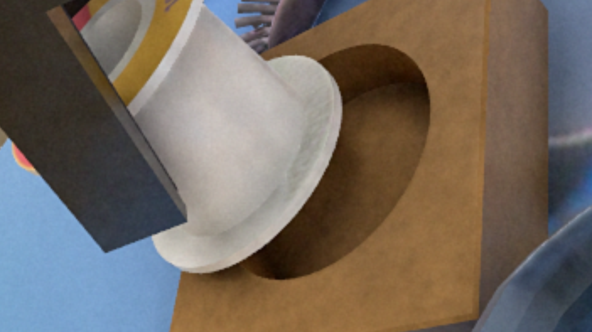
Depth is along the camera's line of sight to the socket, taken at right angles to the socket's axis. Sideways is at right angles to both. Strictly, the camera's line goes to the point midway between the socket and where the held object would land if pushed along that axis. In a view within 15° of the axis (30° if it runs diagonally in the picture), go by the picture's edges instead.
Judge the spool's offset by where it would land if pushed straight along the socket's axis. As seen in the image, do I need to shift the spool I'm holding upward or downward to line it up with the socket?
upward

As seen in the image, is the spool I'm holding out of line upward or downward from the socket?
downward

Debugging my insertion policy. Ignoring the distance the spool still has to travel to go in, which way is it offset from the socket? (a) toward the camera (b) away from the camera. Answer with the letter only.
b

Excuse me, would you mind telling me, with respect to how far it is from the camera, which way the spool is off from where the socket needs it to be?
Too far from the camera

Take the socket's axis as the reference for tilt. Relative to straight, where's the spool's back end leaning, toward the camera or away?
It's leaning away from the camera.

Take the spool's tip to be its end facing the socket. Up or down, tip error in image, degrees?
Down 3°

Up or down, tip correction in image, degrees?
Up 3°

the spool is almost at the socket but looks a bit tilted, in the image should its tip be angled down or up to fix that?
its tip should be angled up.
